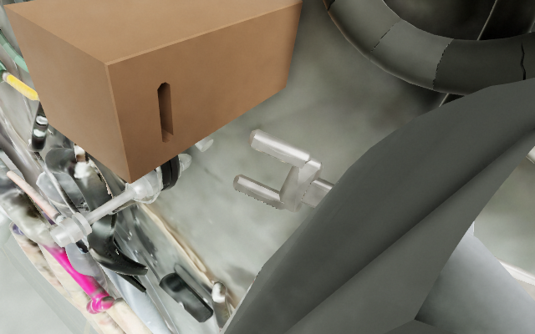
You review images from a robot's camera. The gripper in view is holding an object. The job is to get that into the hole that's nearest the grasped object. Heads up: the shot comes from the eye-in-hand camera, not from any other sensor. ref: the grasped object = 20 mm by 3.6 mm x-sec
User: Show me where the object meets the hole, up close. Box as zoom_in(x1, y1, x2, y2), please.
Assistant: zoom_in(100, 30, 330, 260)
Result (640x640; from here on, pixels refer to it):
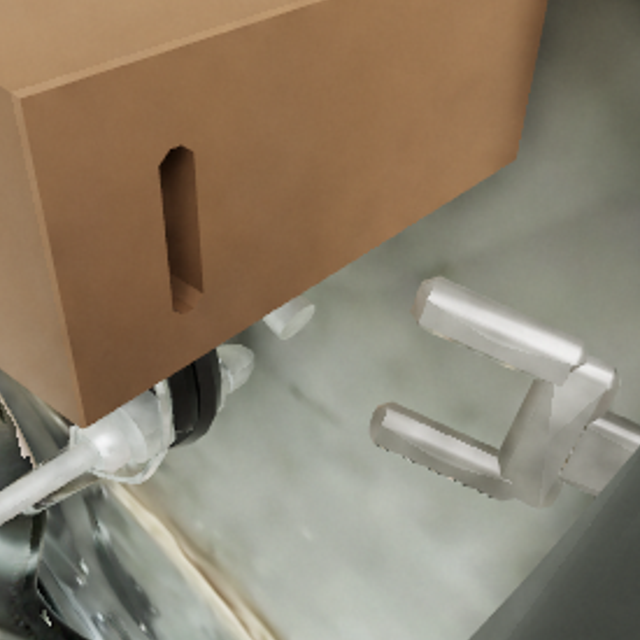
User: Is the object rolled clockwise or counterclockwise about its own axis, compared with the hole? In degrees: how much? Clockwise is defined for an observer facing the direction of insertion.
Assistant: clockwise, 8°
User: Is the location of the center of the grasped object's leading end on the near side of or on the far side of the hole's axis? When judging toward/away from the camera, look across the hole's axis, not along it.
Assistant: near side
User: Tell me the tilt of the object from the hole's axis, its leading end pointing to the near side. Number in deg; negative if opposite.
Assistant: +19
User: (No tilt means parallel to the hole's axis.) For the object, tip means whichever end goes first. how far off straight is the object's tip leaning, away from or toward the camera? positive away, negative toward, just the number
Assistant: -19°
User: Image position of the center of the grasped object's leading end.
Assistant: (393, 360)
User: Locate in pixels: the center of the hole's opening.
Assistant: (182, 235)
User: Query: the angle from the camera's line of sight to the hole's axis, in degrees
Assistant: 50°
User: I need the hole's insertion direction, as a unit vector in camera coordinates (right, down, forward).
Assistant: [-0.81, -0.48, 0.35]
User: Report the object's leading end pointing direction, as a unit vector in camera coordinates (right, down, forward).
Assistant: [-0.91, -0.41, 0.02]
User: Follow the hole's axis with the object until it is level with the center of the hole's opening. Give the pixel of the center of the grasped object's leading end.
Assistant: (167, 225)
